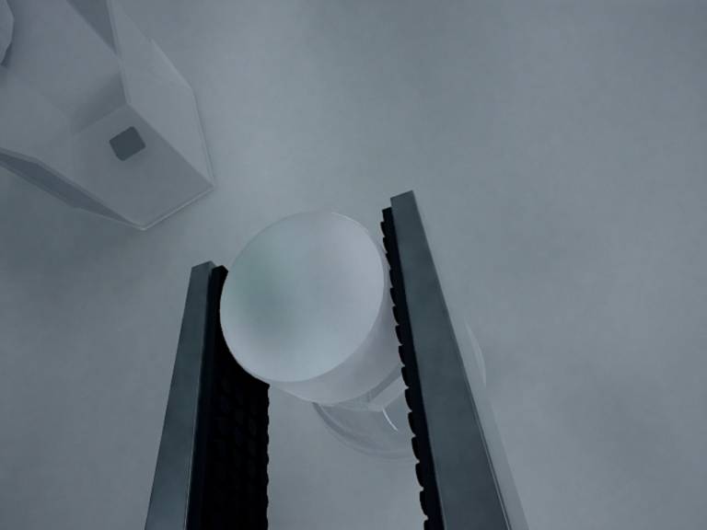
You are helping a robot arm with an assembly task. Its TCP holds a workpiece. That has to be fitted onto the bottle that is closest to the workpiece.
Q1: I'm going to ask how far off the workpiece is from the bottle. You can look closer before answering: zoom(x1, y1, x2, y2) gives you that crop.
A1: zoom(170, 200, 470, 500)
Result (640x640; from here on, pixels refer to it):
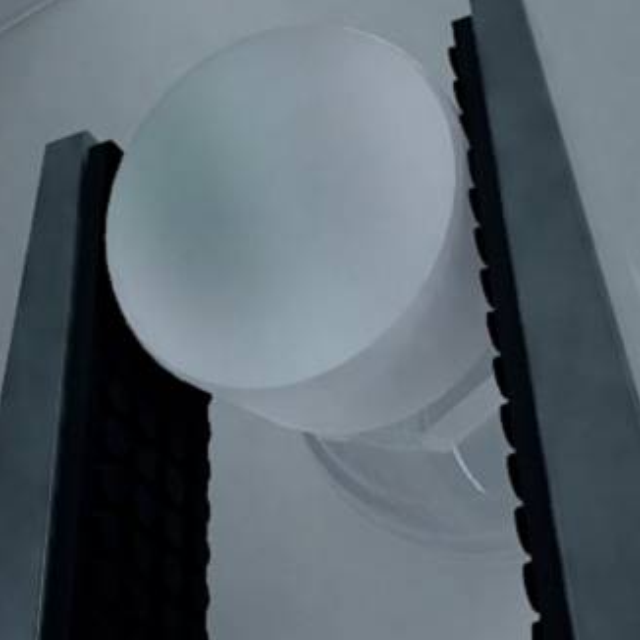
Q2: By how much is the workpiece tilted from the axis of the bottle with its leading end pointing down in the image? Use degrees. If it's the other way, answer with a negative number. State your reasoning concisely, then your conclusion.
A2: Leading end at [356, 262]
10 mm back along its center line: [314, 229]
If it were straight, that would be at [335, 244]
The difference has a component of 16.9 px up in the image
At about 11.16 px/mm, that's 16.9 / 11.16 = 1.5 mm
Its rear end leans asin(1.5 / 10) = 9° that way, so its leading end points down in the image
So: 9
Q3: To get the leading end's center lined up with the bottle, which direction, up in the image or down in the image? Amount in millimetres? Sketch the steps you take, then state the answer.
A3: Leading end at [356, 262], bottle at [384, 310]
Gap along the axis ≈ 5.3 mm
Pushed straight on, it lands at [366, 271]
Its miss has a component of 39.6 px up in the image
Scale that way ≈ 10.13 px/mm
Offset = 39.6 / 10.13 = 3.9 mm
So: 3.9 mm down
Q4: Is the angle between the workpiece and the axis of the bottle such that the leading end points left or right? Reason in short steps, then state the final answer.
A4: Leading end at [356, 262]
10 mm back along its center line: [314, 229]
If it were straight, that would be at [335, 244]
The difference has a component of 22.1 px left
At about 11.08 px/mm, that's 22.1 / 11.08 = 2.0 mm
Its rear end leans asin(2.0 / 10) = 12° that way, so its leading end points right
So: Right
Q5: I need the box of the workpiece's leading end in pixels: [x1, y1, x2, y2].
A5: [202, 104, 521, 435]
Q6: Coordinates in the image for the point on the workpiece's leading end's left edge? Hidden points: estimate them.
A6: [203, 277]
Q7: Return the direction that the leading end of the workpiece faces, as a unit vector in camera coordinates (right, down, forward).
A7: [0.35, 0.38, 0.86]
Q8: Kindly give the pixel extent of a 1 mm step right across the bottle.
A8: 10.1
